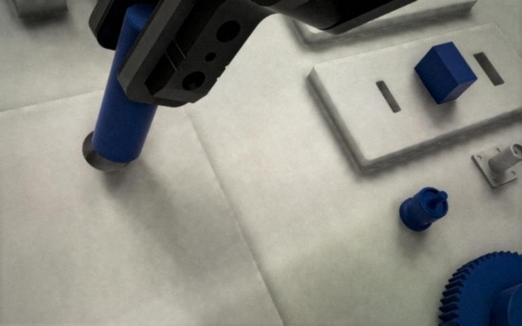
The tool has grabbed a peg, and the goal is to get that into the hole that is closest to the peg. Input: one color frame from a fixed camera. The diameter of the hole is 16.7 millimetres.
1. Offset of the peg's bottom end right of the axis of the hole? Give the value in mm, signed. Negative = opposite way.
2.6
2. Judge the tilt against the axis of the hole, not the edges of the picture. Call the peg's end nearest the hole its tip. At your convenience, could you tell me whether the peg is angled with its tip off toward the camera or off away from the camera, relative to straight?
Toward
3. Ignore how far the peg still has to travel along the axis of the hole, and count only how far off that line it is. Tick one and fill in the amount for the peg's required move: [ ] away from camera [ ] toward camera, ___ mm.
Away from camera, 2.4 mm
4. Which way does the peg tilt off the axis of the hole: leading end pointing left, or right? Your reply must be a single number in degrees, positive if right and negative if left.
-9
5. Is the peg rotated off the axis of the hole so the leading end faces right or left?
left
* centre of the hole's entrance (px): (108, 148)
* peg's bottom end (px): (116, 145)
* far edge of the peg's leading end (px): (116, 128)
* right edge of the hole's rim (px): (134, 150)
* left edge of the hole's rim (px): (82, 147)
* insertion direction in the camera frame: [-0.27, 0.45, 0.85]
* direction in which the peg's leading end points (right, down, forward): [-0.39, 0.66, 0.64]
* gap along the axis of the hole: 7.3 mm
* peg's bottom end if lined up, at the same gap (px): (109, 138)
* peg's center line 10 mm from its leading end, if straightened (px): (118, 129)
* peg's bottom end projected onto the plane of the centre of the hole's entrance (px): (116, 155)
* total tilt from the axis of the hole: 18°
